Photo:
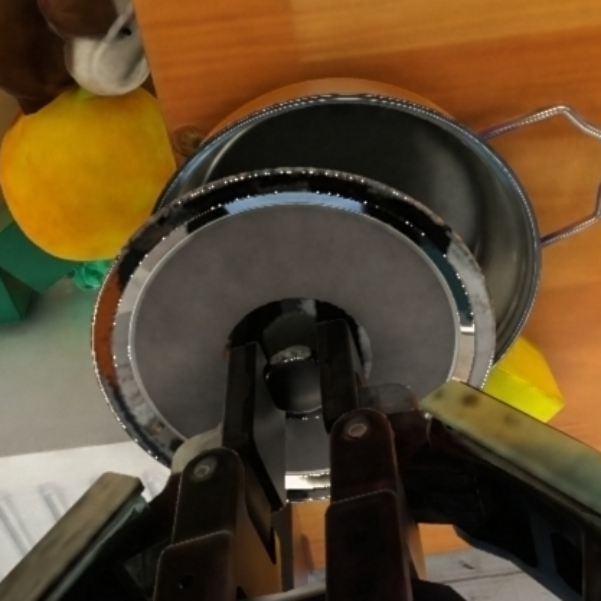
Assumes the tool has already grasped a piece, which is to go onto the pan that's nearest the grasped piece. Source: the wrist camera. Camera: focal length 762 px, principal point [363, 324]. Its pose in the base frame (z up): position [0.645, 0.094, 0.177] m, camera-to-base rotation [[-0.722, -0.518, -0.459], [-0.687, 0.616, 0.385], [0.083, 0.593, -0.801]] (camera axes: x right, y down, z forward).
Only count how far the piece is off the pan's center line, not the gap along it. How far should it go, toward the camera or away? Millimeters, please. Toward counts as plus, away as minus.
+12.8 mm
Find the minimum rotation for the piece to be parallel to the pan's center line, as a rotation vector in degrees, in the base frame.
[-3, -2, 0]
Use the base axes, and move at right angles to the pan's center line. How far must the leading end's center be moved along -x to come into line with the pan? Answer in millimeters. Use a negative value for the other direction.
0.0
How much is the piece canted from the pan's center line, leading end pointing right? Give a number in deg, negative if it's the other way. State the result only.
0
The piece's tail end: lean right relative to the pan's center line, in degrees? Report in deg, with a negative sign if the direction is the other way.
0
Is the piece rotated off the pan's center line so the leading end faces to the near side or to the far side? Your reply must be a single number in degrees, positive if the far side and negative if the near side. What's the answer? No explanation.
4
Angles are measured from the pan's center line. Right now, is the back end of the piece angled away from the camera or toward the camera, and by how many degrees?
Toward the camera, 4 degrees
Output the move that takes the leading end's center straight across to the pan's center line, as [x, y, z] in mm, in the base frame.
[0.0, -18.0, 0.0]
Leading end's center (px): [298, 353]
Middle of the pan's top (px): [344, 290]
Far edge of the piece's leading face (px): [310, 494]
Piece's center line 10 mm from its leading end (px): [298, 377]
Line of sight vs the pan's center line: 34°
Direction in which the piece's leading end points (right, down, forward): [-0.09, -0.54, 0.84]
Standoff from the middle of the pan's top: 7.9 mm
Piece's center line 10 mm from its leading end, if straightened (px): [298, 379]
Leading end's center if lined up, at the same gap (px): [347, 308]
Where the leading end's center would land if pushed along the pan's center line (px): [297, 334]
